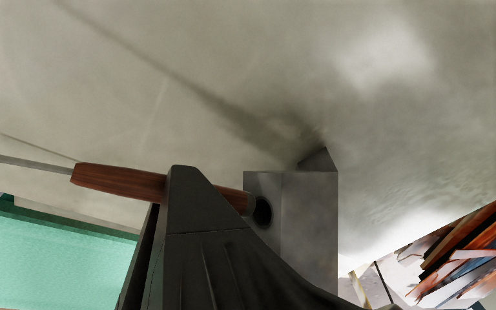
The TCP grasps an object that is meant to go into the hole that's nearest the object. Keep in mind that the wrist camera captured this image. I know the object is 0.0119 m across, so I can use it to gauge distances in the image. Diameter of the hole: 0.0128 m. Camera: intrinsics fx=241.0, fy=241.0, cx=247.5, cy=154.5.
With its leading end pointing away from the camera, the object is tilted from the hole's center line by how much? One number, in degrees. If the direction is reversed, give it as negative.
-1

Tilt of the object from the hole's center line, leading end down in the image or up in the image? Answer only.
down

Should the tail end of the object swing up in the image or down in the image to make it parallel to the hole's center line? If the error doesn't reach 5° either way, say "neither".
down

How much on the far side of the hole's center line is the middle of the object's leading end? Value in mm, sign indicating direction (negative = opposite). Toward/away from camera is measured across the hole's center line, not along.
+3.0

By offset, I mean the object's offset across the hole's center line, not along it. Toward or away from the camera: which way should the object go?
Toward the camera
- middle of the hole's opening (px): [261, 212]
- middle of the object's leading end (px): [249, 205]
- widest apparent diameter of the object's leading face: 24 px
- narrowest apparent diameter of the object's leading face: 15 px
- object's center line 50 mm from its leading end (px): [139, 184]
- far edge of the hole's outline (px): [252, 213]
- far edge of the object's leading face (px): [242, 206]
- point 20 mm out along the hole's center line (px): [227, 218]
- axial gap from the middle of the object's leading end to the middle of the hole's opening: 4.2 mm
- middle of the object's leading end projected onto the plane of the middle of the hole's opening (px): [256, 204]
